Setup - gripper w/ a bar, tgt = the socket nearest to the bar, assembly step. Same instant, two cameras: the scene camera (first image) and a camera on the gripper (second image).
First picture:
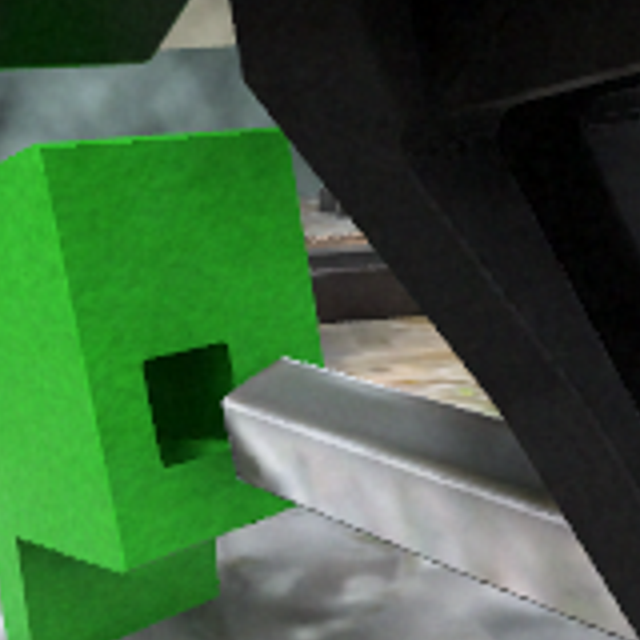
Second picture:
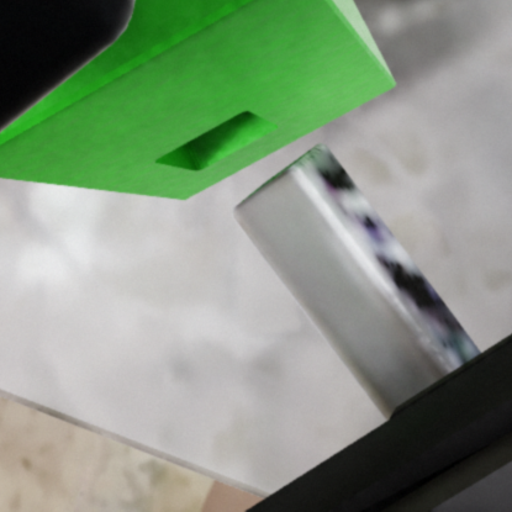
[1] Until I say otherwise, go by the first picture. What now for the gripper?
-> Swing the bar's back end 13.6° toward the top of the picture and 12.4° toward the viewer, pivoting on its leading end. Roll it 15.0° clockwise, as seen from its back end. Shift the bar 1.8 mm toward the top of the picture and 6.1 mm toward the viewer. Then push it straight in.
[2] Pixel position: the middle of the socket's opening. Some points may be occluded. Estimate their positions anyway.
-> [195, 403]
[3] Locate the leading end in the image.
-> [257, 417]
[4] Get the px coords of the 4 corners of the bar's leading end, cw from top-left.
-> [216, 398], [281, 353], [293, 434], [233, 480]
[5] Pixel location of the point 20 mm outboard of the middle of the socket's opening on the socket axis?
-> [274, 405]
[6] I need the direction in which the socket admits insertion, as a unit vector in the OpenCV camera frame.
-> [-0.58, -0.05, 0.81]
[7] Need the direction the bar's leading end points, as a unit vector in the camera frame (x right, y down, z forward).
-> [-0.72, -0.29, 0.64]
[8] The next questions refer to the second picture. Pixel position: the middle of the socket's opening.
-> [220, 143]
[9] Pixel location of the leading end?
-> [276, 174]
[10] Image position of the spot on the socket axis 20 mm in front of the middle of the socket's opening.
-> [271, 254]
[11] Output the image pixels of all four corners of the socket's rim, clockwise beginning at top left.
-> [152, 161], [246, 109], [280, 126], [198, 171]
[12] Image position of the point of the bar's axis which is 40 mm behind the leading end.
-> [421, 365]
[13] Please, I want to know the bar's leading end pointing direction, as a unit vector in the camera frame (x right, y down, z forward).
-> [-0.60, -0.80, -0.07]
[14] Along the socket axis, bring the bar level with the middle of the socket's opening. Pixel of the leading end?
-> [255, 130]
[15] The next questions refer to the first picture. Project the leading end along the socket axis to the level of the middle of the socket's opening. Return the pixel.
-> [226, 415]
